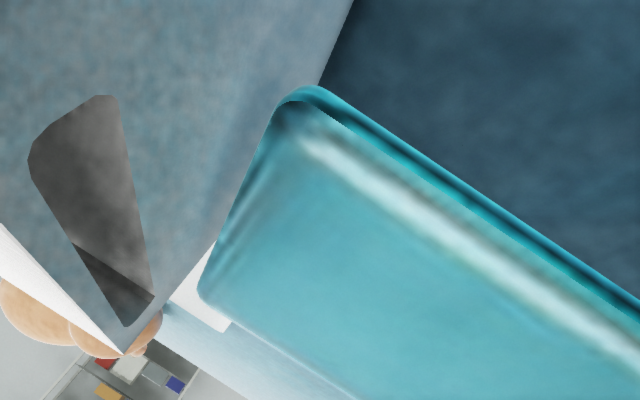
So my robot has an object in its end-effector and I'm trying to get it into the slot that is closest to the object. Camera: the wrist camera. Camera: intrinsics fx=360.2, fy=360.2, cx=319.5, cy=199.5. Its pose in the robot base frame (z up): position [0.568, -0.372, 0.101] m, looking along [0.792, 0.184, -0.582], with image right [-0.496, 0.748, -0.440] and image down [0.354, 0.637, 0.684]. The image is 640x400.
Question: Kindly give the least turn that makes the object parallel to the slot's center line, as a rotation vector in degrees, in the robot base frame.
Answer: [1, 0, 0]
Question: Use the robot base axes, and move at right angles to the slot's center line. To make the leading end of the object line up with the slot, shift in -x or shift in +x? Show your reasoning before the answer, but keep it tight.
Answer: Move down in the image ≈ 18.3 mm, along [0.32, 0.07, 0.94]
Move away from the camera ≈ -15.2 mm, along [0.92, 0.20, -0.33]
x: 18.3 × 0.32 + -15.2 × 0.92 = -8.1 mm
Answer: -x
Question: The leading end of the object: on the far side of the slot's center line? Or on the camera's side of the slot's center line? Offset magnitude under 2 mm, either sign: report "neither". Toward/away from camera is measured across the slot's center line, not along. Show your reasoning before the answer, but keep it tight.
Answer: Leading end at (227, 214), slot at (123, 264)
Gap along the axis ≈ 6.5 mm
Pushed straight in, it lands at (203, 198)
Its miss has a component of 22.3 px away from the camera
Scale that way ≈ 1.47 px/mm
Offset = 22.3 / 1.47 = 15.2 mm
Answer: far side
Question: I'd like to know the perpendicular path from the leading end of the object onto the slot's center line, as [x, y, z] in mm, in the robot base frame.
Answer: [-8.0, -1.8, 22.3]
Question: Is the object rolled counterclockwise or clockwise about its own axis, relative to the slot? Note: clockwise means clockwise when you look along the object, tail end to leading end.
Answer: clockwise
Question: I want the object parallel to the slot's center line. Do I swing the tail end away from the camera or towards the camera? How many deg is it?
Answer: 0 degrees
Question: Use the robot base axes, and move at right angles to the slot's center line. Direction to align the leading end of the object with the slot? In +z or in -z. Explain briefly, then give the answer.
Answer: Move down in the image ≈ 18.3 mm, along [0.32, 0.07, 0.94]
Move away from the camera ≈ -15.2 mm, along [0.92, 0.20, -0.33]
z: 18.3 × 0.94 + -15.2 × -0.33 = 22.2 mm
Answer: +z
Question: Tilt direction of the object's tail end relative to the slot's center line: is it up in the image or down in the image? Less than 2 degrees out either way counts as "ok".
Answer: ok
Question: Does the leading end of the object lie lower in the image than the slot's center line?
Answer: no
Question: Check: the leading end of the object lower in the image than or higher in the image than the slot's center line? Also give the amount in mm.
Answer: higher, 18.3 mm
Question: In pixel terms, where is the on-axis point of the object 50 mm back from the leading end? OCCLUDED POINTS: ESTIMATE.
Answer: (413, 331)
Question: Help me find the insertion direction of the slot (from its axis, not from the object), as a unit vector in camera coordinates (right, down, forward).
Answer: [-0.84, -0.55, -0.01]
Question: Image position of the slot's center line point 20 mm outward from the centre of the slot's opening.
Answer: (222, 328)
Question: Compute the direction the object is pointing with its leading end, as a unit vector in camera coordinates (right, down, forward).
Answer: [-0.84, -0.54, -0.02]
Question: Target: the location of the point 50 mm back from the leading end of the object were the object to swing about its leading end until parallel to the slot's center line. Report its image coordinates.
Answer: (413, 334)
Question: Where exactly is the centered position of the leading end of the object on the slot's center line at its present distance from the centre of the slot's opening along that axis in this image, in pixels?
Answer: (155, 285)
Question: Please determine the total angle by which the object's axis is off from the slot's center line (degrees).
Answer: 1 degree
